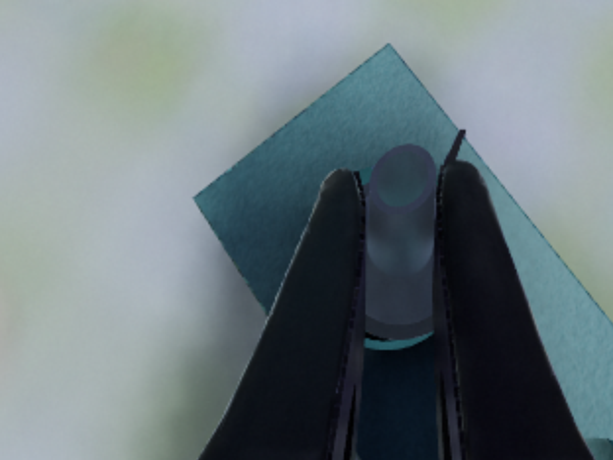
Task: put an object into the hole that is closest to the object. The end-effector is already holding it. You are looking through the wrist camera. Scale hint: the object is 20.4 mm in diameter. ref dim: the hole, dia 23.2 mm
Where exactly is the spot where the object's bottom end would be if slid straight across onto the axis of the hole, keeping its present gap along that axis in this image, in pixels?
(387, 252)
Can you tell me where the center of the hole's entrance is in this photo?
(387, 252)
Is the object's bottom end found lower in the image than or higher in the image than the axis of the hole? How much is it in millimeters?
0 mm
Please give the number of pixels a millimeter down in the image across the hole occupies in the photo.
8.0
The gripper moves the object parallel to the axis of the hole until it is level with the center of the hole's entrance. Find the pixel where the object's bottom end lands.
(399, 254)
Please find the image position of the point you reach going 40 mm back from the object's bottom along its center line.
(401, 191)
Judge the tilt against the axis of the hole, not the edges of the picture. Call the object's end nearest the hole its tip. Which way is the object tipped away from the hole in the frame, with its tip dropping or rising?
dropping
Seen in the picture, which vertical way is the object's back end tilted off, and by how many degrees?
Up, 5.4°
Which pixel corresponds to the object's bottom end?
(399, 254)
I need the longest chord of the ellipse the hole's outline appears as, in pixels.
186 px
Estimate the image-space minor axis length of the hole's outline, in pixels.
165 px
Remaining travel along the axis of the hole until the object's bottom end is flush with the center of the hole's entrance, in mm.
Unclear when looking along the axis: probably 0 to 9 mm. A side view would help.
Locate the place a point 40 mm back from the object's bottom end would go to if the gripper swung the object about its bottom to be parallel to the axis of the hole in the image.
(407, 233)
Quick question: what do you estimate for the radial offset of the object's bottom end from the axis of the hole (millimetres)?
2 mm
